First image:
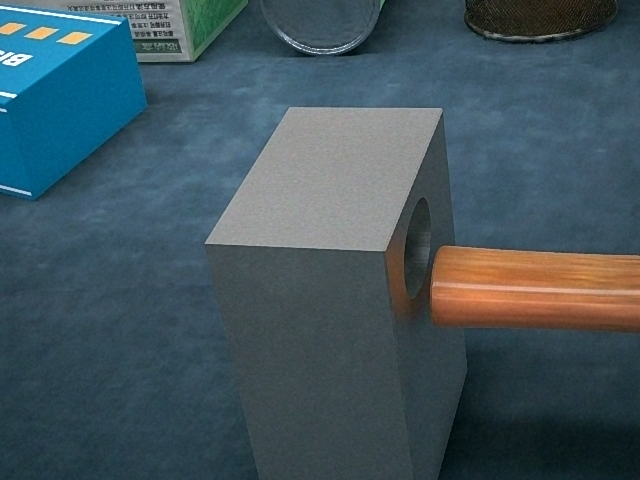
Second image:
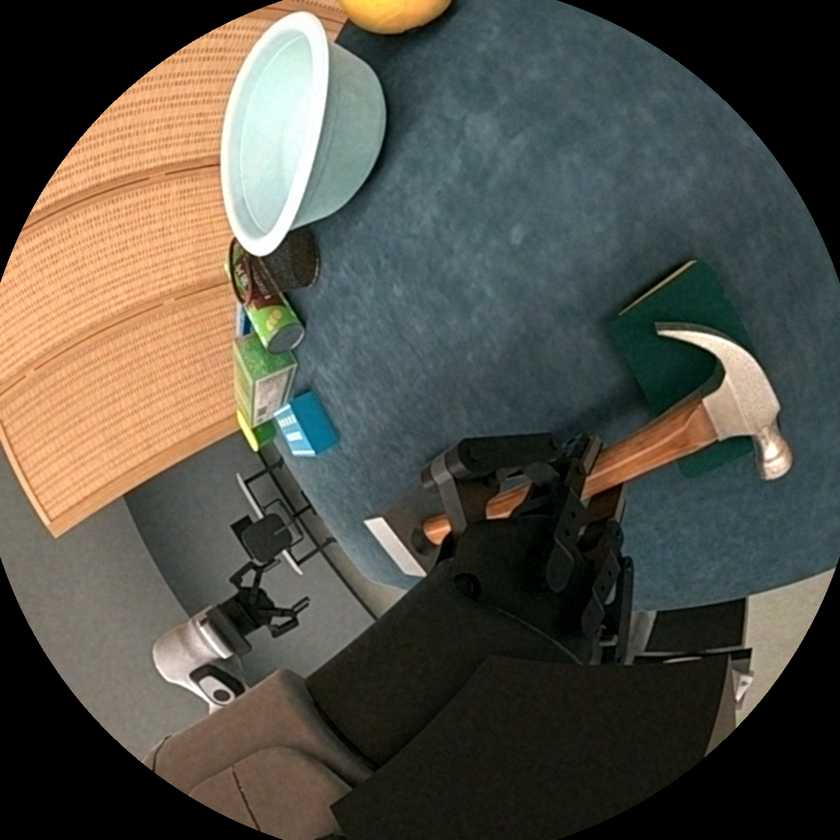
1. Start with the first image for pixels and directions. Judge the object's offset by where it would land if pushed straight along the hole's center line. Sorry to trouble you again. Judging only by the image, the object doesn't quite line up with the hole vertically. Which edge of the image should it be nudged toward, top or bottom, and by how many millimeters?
Top, 11 mm

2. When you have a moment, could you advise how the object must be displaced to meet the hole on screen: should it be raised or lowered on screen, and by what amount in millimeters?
Raised, 11 mm

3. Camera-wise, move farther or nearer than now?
Nearer

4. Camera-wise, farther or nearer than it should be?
Farther

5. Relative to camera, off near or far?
Far

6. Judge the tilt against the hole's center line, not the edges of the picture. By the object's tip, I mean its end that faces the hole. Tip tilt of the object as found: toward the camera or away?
As found, the tip is tilted 5.5° toward the camera.

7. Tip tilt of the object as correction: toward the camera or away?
As correction, the tip should be tilted 5.5° away from the camera.

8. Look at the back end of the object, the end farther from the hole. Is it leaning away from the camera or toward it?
Away
